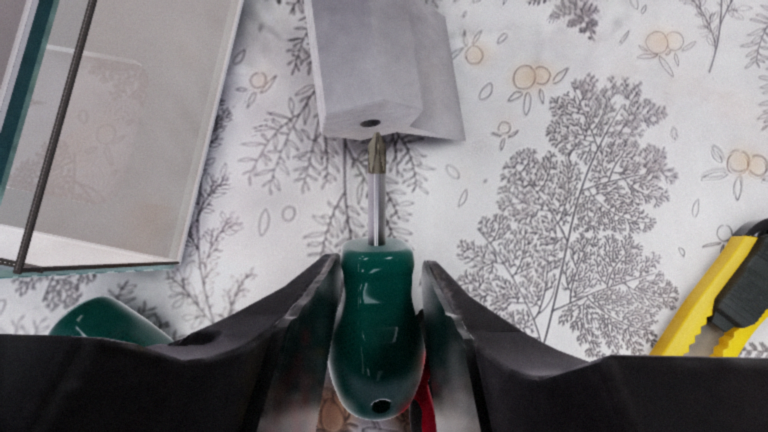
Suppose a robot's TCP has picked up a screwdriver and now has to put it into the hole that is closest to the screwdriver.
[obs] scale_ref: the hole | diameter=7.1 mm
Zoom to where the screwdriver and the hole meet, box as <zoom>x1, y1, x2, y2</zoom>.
<zoom>280, 70, 450, 240</zoom>
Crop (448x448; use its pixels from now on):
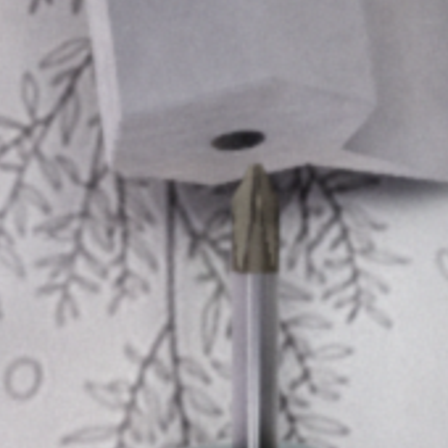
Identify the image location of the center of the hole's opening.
[238, 140]
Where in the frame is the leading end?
[255, 164]
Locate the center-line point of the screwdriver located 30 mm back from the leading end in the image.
[254, 401]
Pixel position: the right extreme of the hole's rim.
[265, 136]
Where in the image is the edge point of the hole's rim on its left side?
[210, 144]
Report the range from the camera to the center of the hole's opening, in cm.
13.8 cm
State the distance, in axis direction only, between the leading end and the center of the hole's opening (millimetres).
4 mm
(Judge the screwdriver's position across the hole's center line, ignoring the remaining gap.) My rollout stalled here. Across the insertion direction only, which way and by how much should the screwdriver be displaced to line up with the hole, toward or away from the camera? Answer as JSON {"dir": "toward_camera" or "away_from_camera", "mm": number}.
{"dir": "away_from_camera", "mm": 3}
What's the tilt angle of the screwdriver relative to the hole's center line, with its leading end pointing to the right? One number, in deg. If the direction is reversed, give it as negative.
8.5
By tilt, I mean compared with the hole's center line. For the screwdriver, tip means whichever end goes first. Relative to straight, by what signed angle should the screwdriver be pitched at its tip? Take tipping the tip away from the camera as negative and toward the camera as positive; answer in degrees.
-16.3°
